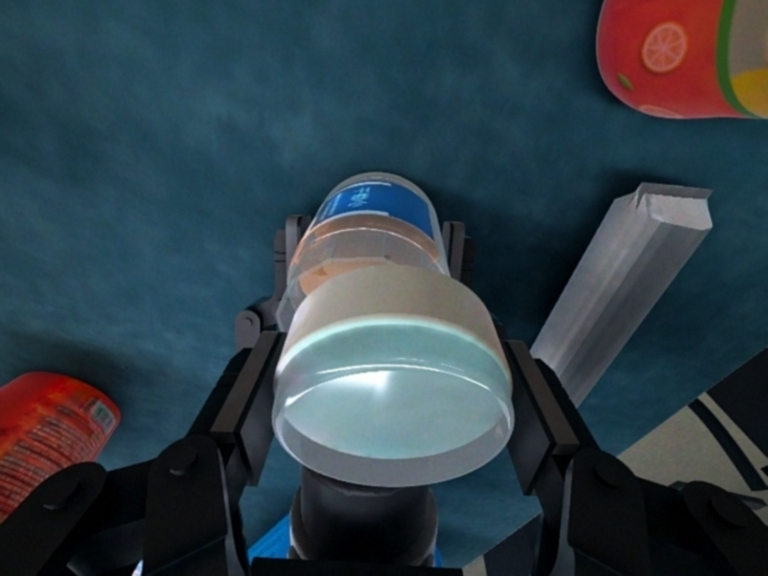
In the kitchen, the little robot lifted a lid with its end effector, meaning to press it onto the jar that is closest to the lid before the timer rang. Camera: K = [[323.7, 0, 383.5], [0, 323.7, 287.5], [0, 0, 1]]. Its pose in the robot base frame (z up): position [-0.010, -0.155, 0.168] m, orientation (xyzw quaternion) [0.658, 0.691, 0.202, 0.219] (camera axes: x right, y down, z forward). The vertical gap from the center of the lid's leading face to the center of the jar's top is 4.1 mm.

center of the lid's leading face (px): [391, 346]
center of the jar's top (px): [364, 332]
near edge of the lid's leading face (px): [401, 263]
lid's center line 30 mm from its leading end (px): [392, 431]
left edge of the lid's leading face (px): [291, 341]
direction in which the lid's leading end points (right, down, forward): [0.01, -0.61, 0.79]
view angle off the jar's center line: 43°
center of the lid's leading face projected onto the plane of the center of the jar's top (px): [391, 338]
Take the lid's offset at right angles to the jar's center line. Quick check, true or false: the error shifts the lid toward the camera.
False
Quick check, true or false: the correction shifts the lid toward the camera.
True
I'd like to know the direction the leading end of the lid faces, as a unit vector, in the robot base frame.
[-0.05, -0.03, -1.00]
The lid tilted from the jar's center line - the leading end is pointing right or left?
left
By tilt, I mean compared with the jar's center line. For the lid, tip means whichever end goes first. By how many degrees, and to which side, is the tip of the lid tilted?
2° to the left
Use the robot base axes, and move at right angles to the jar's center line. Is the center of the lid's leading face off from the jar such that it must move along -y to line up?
yes
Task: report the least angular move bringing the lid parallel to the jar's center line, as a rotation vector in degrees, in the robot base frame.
[1, -3, 0]
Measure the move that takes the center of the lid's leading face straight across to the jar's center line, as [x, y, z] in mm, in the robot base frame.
[-2.2, -9.6, 0.0]
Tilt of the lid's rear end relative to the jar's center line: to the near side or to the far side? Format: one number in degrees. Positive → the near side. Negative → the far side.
-3
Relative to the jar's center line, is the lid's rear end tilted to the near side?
no
